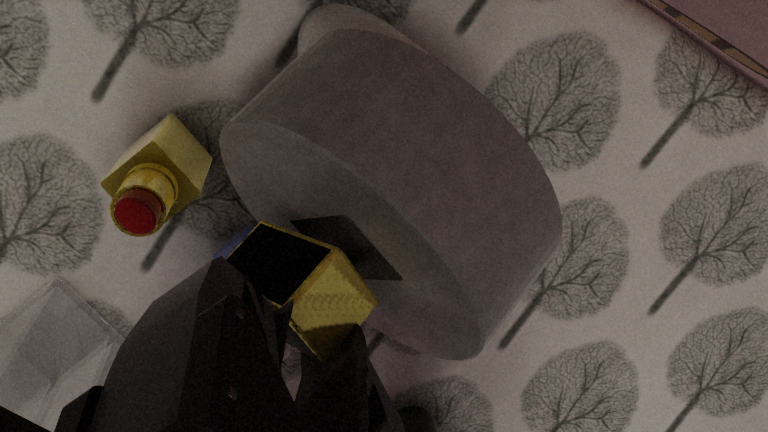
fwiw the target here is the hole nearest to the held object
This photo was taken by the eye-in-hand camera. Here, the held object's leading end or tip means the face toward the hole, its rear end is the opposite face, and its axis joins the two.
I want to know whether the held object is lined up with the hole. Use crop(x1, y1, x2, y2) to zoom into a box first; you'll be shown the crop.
crop(190, 100, 460, 370)
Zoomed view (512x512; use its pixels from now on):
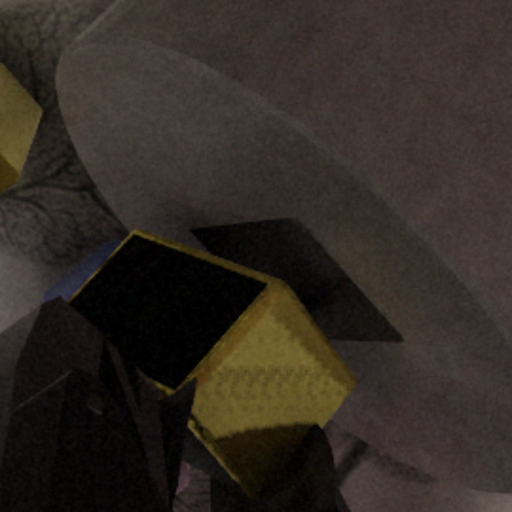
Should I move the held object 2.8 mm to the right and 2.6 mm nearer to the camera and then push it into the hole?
Not yet. Roll the held object 19.1° anticlockwise, as seen from its rear end. Then make that move, and guide it straight in.
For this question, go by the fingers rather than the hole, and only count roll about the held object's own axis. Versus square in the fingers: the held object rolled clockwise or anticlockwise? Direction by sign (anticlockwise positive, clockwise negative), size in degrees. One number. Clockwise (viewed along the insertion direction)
-9.5
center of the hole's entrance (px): [291, 282]
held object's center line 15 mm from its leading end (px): [176, 382]
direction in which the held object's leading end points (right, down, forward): [0.61, -0.71, 0.35]
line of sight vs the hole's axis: 71.5°
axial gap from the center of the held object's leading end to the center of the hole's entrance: 5.2 mm
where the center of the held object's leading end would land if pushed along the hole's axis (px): [272, 273]
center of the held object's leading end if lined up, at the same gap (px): [267, 310]
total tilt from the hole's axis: 1.6°
